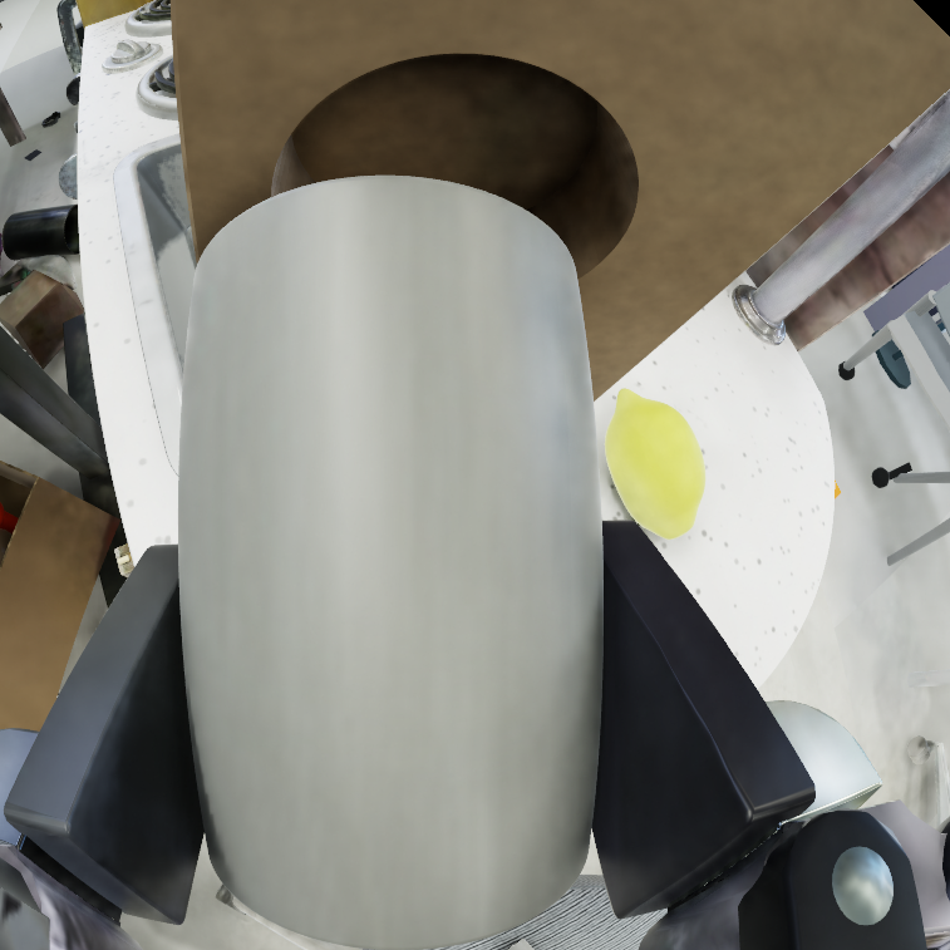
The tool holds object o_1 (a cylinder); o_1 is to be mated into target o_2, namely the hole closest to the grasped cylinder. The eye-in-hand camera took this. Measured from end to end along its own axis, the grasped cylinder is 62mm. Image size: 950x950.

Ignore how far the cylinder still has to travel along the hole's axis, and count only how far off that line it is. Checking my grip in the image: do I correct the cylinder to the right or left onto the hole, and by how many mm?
Right, 9 mm

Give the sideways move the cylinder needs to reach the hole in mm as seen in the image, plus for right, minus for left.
+9 mm

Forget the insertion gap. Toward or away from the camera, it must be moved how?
Toward the camera

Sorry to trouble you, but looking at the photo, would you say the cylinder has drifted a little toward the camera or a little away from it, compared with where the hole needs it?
away

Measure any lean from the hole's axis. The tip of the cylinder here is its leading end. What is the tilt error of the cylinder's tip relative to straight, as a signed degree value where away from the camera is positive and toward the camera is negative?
-11°

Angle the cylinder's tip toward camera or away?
away

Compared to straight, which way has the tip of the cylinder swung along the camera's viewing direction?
Toward the camera
